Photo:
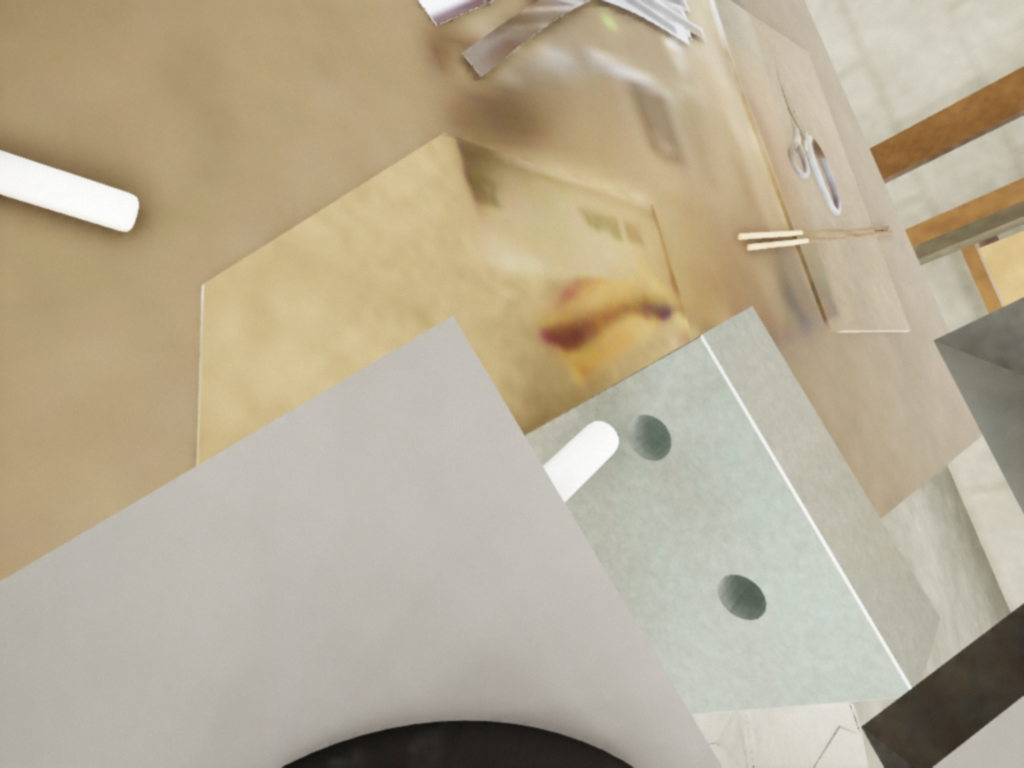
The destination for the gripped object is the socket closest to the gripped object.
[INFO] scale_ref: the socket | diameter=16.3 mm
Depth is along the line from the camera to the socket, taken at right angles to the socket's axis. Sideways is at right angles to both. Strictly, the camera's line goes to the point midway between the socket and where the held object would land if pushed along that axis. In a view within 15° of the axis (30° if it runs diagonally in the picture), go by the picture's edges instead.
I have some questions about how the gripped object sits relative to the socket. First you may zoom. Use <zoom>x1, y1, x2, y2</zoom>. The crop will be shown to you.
<zoom>530, 360, 690, 520</zoom>
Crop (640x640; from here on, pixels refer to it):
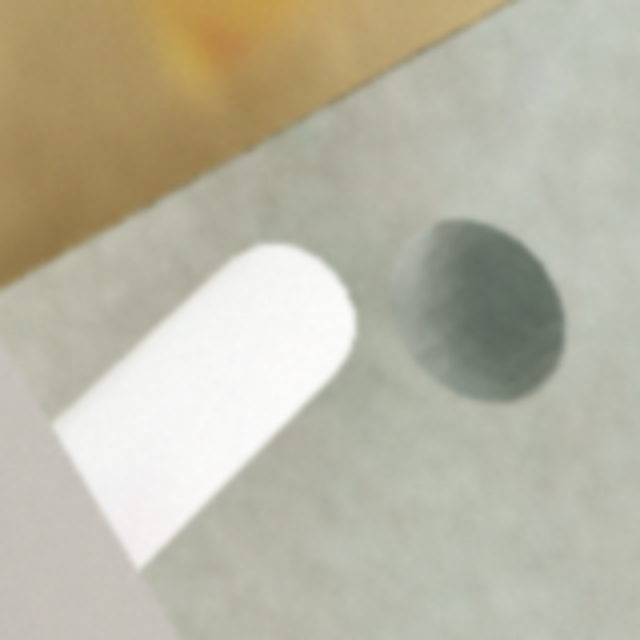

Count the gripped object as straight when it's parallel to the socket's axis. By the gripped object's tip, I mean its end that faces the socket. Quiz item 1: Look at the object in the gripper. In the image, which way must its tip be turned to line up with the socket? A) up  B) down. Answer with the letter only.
B

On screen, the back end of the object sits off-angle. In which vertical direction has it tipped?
Down

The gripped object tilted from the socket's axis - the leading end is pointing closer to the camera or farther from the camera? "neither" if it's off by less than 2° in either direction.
Closer

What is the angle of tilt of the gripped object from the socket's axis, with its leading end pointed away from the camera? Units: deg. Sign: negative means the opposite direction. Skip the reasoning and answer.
-4

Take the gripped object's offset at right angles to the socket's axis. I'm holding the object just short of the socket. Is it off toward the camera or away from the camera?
It's off away from the camera.
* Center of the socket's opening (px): (475, 311)
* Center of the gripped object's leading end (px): (298, 300)
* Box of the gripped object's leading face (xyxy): [237, 237, 361, 363]
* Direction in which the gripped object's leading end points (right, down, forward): [0.59, -0.42, 0.69]
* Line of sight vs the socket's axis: 36°
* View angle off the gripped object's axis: 43°
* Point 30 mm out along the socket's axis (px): (286, 450)
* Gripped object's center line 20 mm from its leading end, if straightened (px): (157, 393)
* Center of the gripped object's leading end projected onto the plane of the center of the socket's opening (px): (402, 232)
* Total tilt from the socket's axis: 8°
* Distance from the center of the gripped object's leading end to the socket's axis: 0.9 cm
